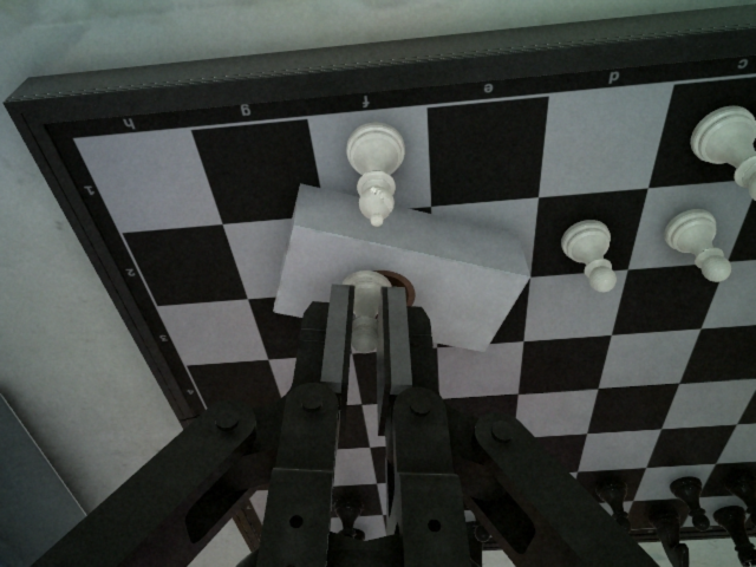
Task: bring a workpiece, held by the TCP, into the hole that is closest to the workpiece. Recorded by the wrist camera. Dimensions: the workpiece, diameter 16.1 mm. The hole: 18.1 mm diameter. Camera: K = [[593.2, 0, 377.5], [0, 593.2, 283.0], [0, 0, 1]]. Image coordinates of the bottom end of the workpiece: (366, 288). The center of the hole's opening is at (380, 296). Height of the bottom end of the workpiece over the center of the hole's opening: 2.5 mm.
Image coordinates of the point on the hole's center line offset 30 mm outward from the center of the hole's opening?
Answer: (382, 367)

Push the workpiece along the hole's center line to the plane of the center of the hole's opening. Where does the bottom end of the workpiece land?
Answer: (366, 283)

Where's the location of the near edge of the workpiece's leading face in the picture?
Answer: (366, 269)

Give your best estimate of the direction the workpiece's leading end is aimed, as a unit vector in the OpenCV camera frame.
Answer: [0.01, -0.67, 0.75]

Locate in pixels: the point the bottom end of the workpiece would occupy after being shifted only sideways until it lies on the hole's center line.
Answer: (381, 301)

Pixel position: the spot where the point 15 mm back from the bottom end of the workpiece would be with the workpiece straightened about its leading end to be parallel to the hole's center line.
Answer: (366, 322)

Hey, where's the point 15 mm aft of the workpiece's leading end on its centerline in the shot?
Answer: (365, 322)

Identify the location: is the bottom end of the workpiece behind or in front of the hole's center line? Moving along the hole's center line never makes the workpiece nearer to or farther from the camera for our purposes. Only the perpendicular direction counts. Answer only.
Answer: in front

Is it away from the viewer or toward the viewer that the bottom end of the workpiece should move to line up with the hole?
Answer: away
